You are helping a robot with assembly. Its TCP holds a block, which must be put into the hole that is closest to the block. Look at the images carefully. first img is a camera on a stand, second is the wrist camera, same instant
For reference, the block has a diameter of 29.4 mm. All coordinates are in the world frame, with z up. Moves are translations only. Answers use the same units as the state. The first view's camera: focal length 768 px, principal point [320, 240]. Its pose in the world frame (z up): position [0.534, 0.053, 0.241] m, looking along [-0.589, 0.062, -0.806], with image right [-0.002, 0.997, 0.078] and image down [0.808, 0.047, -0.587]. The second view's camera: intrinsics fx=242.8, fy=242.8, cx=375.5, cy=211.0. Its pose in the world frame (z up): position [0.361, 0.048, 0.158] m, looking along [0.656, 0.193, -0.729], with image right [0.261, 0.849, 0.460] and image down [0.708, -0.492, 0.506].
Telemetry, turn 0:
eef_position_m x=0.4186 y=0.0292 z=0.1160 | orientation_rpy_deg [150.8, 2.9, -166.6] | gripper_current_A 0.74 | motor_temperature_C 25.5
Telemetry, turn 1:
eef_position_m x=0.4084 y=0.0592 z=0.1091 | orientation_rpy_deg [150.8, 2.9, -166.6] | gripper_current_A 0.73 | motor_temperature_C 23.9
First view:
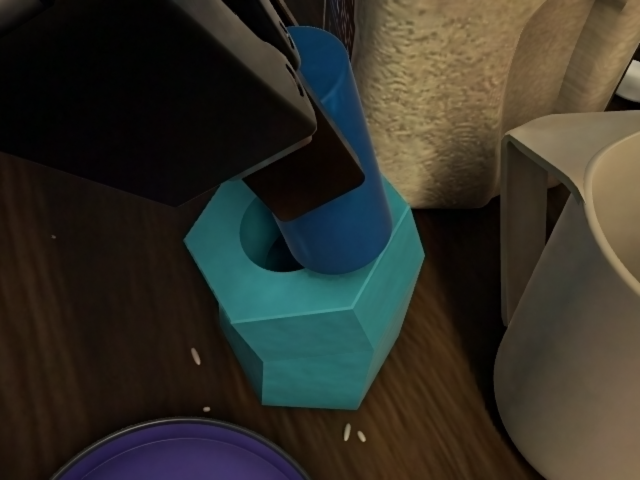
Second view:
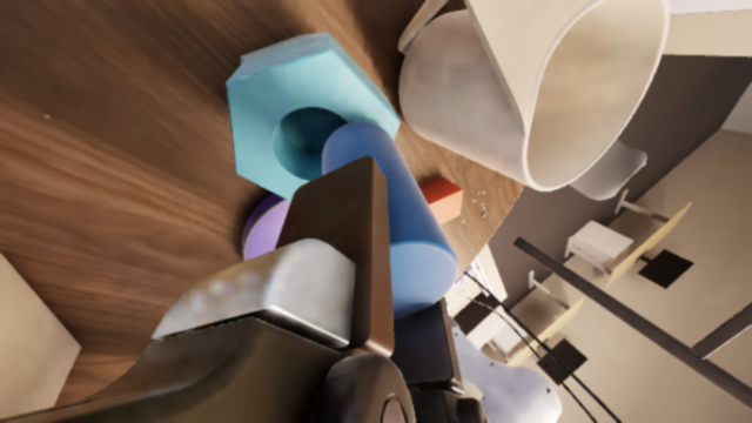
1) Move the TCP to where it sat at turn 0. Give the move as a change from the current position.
x=0.0102 y=-0.0300 z=0.0069
